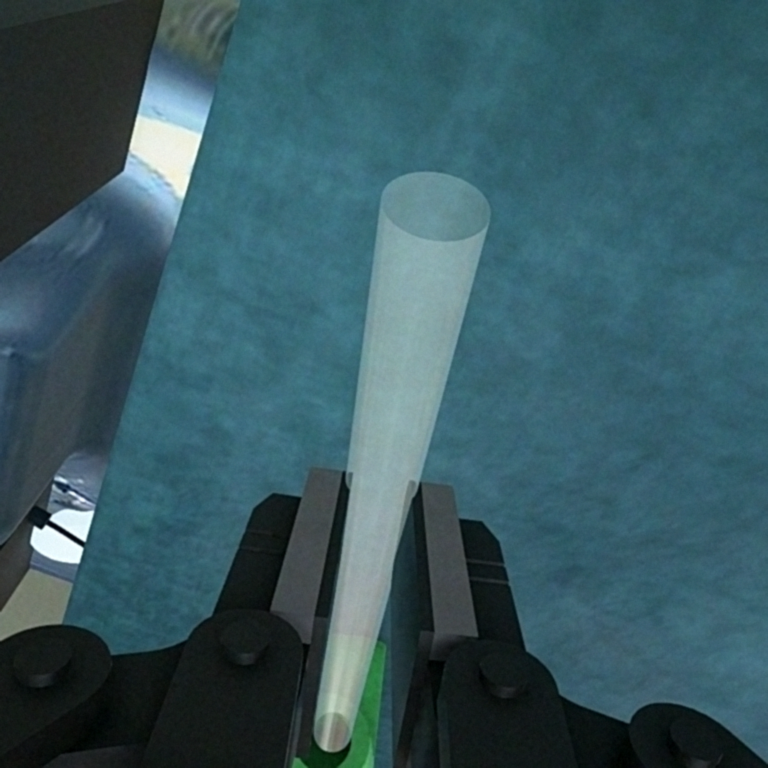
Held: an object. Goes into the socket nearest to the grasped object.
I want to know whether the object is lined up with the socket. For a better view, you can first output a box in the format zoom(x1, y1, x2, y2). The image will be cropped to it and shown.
zoom(250, 618, 400, 768)
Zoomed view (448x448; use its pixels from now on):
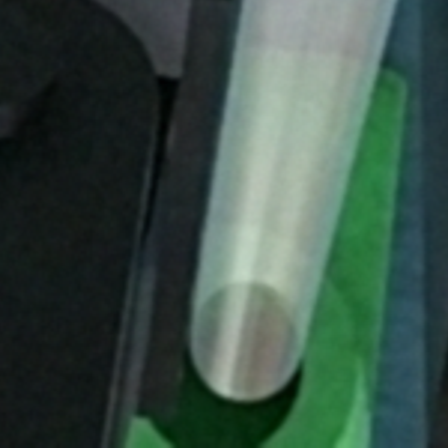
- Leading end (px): (247, 340)
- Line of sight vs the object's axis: 15°
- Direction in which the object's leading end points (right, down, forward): [-0.11, 0.63, 0.77]
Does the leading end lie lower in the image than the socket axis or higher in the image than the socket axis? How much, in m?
Higher, 0.0016 m
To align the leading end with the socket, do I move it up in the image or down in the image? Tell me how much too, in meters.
Down, 0.0016 m
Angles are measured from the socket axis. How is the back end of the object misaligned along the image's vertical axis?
Tilted up
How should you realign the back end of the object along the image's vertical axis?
Tilt it down
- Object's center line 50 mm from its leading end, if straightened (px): (199, 195)
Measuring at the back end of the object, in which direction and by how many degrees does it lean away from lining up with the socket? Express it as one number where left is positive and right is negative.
-7°
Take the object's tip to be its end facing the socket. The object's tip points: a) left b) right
a
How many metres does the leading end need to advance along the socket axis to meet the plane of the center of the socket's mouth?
Hard to tell from nearly end-on: roughly 0.0000 to 0.0080 m. A side view would help.
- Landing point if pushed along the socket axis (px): (250, 350)
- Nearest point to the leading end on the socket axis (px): (215, 357)
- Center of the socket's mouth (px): (219, 367)
